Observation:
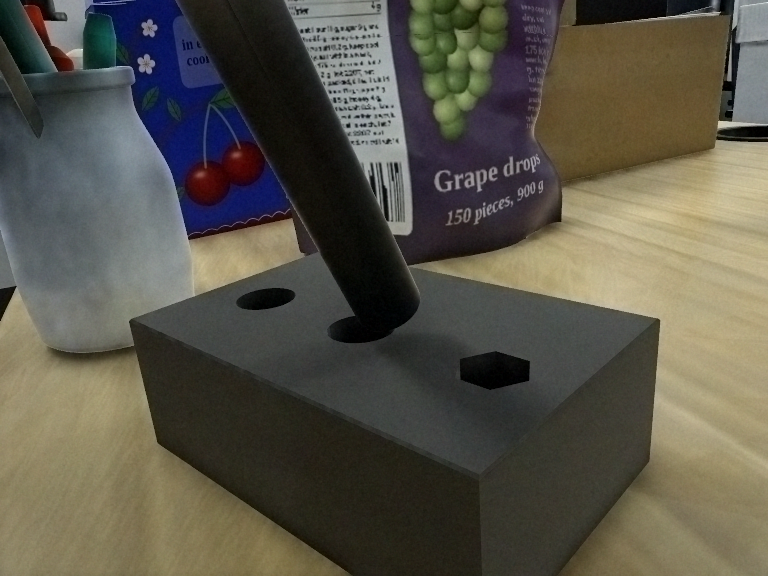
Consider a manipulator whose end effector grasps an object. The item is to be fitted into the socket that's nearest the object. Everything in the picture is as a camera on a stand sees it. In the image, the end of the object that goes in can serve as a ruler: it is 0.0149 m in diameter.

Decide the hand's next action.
Swing the object's back end 18° to the right and 20° further from the camera, pivoting on its lower end. Shift the object 6.9 mm to the left and 7.2 mm further from the camera. Then slide it straight in.
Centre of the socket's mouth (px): (361, 328)
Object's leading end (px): (389, 307)
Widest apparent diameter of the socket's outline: 70 px
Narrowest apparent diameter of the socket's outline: 28 px
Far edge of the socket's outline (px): (360, 314)
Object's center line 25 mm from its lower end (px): (345, 222)
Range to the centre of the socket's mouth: 15.1 cm
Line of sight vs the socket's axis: 66°
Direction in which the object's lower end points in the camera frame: [0.35, 0.69, 0.63]
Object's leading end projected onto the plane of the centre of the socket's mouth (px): (392, 338)
